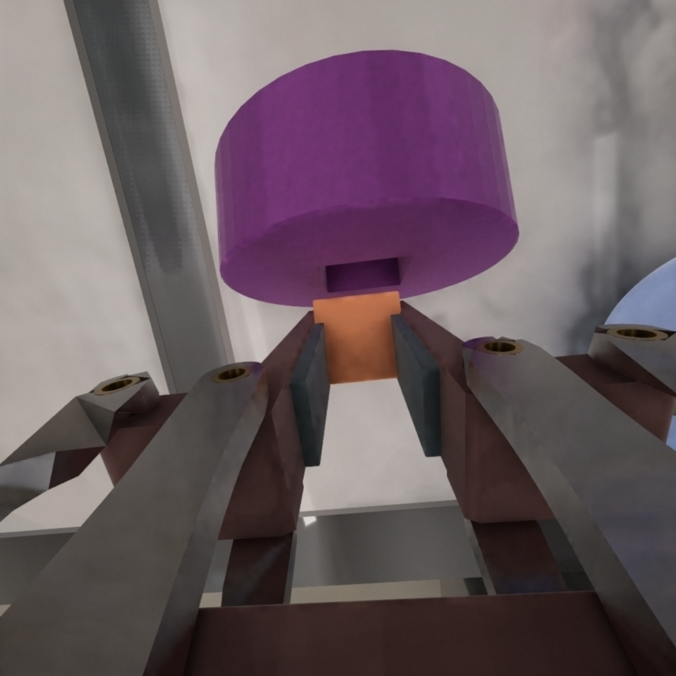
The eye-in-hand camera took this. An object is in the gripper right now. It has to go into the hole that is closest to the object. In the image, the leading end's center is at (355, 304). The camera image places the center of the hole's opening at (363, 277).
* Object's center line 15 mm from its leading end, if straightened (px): (359, 345)
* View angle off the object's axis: 78°
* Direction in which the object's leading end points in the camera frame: [-0.10, -0.99, 0.10]
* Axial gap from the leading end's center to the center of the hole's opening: 8.8 mm
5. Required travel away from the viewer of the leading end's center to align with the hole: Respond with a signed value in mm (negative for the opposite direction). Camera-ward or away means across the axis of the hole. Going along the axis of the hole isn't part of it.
-4.1
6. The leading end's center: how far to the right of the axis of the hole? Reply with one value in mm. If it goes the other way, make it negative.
-4.2
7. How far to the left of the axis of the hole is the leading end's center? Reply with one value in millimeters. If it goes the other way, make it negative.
4.2
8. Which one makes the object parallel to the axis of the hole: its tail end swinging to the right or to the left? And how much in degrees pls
0°
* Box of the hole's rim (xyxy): [315, 255, 413, 292]
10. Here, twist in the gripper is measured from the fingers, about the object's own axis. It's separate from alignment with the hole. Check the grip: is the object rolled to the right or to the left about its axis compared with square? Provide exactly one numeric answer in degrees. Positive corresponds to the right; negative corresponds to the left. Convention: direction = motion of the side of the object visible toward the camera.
2
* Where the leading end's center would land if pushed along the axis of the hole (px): (352, 281)
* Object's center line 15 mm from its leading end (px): (359, 345)
